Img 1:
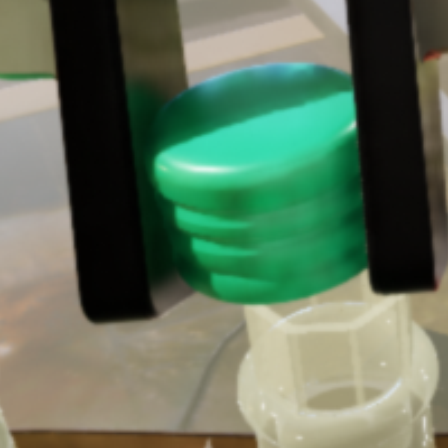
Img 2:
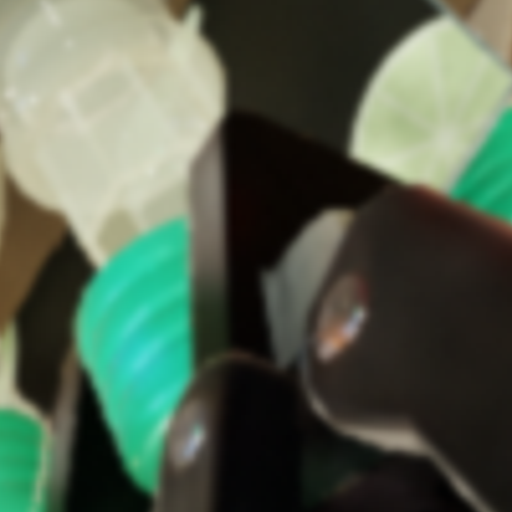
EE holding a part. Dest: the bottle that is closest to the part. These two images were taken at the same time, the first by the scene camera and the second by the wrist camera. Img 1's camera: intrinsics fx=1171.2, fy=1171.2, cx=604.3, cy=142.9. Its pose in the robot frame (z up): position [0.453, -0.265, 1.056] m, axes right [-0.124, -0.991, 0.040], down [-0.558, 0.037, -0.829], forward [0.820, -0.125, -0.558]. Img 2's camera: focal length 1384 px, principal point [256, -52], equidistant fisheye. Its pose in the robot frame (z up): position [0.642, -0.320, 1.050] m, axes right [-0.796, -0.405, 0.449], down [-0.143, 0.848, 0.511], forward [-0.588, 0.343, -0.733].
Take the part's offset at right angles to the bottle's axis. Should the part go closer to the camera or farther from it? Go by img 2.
Closer

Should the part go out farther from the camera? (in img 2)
No

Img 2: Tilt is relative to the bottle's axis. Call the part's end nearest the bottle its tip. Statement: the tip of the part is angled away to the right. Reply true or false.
true

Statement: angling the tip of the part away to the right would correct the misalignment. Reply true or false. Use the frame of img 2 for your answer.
false

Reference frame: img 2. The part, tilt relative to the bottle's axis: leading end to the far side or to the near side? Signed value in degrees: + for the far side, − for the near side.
-1.4

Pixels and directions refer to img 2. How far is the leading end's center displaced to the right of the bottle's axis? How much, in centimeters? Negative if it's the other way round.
-0.2

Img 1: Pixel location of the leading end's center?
[289, 239]

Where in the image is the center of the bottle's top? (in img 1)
[327, 278]

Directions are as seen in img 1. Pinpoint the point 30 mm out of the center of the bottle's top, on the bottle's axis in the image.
[301, 64]

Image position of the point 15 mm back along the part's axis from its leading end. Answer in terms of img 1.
[262, 130]

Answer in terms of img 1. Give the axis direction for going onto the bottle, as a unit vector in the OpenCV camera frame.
[-0.04, 0.83, 0.56]

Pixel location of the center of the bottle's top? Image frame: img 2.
[178, 217]

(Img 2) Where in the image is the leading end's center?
[198, 291]

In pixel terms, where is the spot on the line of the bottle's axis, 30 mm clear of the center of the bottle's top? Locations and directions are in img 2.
[324, 440]

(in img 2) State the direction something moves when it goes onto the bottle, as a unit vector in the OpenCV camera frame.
[-0.45, -0.51, 0.73]

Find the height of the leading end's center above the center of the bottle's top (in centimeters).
0.7 cm

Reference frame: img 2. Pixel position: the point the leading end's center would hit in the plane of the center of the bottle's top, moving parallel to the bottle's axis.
[170, 245]

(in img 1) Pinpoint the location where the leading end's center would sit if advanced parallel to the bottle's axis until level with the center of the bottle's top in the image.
[295, 283]

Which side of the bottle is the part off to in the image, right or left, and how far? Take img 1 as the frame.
Left, 4 mm

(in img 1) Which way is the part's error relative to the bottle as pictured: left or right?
Left

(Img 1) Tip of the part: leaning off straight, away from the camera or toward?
Toward
